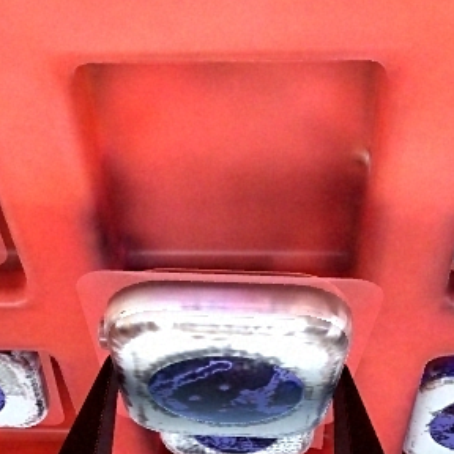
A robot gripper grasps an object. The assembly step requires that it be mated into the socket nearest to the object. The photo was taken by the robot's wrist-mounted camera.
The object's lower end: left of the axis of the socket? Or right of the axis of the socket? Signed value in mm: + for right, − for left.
+0.7

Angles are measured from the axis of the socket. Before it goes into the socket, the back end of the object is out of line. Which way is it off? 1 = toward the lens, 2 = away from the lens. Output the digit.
2

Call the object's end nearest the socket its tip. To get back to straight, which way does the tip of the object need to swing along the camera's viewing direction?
Away from the camera

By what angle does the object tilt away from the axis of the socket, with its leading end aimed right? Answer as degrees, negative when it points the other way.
-1

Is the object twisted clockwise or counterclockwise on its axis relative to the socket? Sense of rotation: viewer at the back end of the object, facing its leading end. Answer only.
clockwise

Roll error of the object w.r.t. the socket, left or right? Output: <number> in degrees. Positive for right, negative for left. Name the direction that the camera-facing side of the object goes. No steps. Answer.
+4

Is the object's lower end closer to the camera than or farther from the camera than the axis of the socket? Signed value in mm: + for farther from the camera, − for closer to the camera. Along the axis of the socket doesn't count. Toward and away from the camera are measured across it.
+5.9

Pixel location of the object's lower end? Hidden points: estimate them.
[228, 341]

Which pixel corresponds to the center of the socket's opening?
[231, 201]

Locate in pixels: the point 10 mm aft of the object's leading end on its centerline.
[226, 393]

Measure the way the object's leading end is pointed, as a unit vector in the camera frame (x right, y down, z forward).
[0.03, -0.88, 0.47]

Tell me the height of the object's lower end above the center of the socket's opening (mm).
30.9

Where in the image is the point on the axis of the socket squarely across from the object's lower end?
[225, 317]

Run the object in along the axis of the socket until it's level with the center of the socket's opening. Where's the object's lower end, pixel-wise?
[234, 225]
